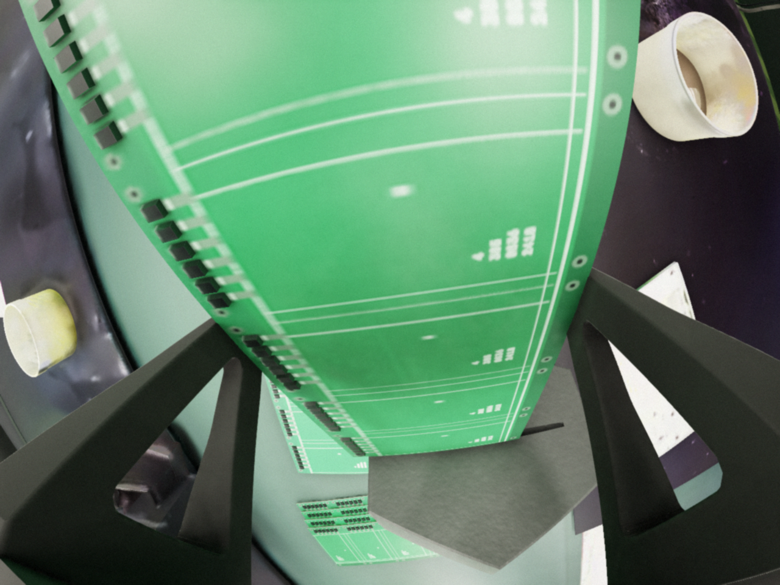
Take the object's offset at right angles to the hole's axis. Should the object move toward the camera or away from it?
away
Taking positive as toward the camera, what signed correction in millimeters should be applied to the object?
-5.3 mm
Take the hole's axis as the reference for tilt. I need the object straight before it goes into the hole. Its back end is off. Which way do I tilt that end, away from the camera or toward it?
Away from the camera.
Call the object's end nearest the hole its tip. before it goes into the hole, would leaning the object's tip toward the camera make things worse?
no
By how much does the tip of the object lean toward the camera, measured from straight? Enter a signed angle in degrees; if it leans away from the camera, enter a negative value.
-9°
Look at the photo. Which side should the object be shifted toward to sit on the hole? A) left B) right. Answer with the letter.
B
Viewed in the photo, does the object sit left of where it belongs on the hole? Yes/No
Yes
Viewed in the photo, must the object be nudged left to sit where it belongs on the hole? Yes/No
No
